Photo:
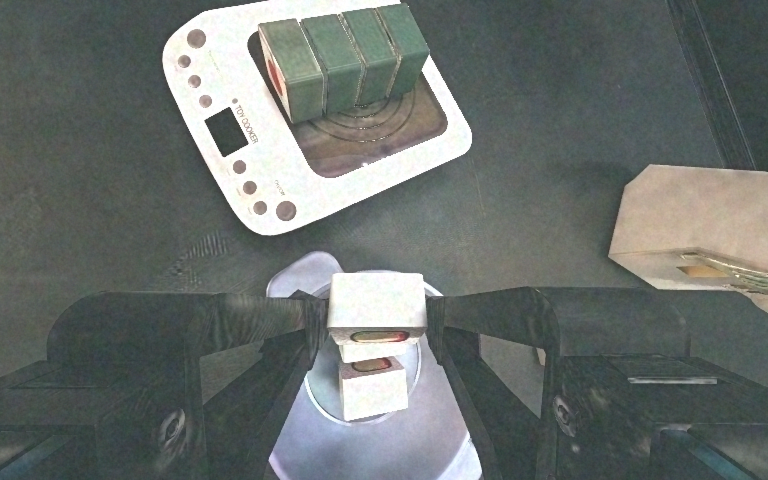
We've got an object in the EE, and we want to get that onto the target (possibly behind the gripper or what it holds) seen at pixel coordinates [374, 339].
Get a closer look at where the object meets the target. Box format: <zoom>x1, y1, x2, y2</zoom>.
<zoom>260, 260, 460, 460</zoom>
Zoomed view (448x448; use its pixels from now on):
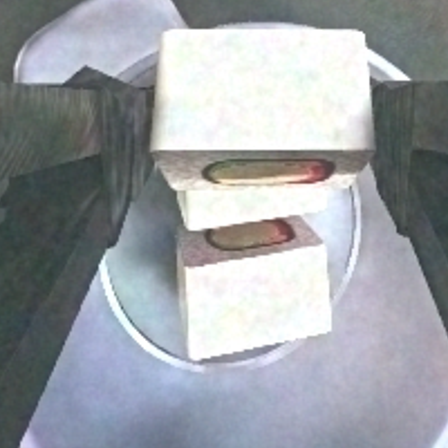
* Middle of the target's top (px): (256, 177)
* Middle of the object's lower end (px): (261, 198)
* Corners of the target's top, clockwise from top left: (184, 143), (317, 126), (325, 210), (189, 233)
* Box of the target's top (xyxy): [184, 126, 325, 233]
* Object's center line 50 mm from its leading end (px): (266, 149)
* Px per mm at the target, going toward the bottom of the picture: 4.1
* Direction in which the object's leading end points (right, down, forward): [-0.04, 0.52, 0.85]
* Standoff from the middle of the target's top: 11 mm
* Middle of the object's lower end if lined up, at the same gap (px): (266, 187)
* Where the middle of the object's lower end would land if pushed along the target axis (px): (251, 187)

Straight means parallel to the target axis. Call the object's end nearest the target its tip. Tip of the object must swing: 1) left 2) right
1

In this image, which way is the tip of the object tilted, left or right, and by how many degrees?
Right, 11 degrees

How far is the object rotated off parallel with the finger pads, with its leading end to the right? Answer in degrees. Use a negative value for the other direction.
-1

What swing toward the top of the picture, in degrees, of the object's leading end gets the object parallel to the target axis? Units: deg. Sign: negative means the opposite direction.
+22

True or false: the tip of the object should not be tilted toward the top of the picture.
False

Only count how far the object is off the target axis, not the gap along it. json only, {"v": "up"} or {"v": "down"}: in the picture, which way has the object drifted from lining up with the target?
{"v": "down"}

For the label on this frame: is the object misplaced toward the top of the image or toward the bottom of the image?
Bottom
